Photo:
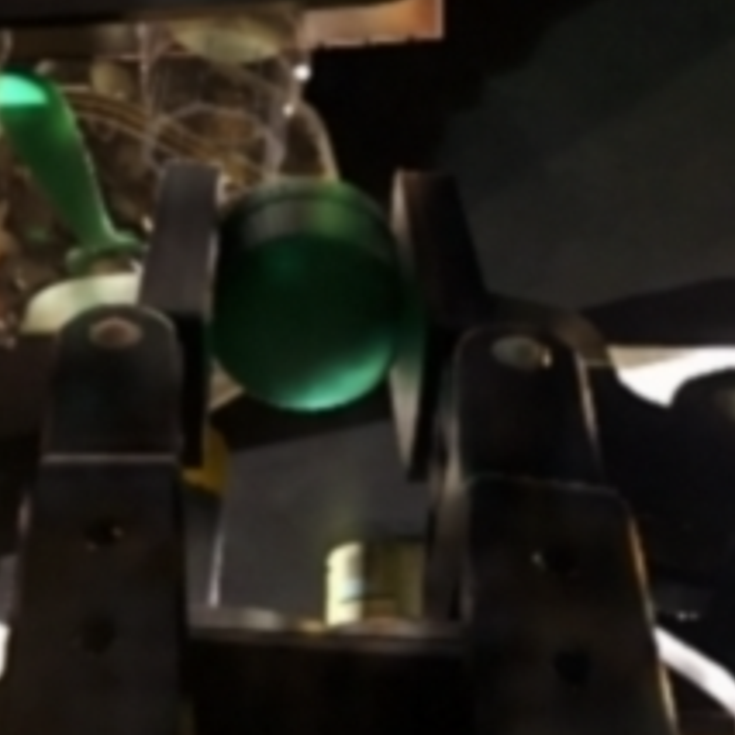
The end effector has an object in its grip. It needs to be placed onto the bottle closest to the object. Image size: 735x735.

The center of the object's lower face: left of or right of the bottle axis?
Right
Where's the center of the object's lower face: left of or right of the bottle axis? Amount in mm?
Right, 14.2 mm
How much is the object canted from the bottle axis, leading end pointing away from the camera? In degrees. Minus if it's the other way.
25
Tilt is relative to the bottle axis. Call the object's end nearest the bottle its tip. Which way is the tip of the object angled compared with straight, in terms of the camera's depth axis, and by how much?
Away from the camera, 25°
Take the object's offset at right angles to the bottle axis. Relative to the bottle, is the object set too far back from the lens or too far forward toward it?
Too far back from the lens, 2.3 mm.
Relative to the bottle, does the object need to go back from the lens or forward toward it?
Forward toward the lens, 2.3 mm.
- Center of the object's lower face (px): (304, 259)
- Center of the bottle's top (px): (211, 154)
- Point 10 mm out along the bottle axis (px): (204, 209)
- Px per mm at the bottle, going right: 7.0
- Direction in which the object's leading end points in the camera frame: [0.06, -0.51, 0.86]
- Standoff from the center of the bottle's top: 15.3 mm
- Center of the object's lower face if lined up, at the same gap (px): (200, 240)
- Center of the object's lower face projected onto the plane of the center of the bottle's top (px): (309, 173)
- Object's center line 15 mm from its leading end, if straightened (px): (298, 354)
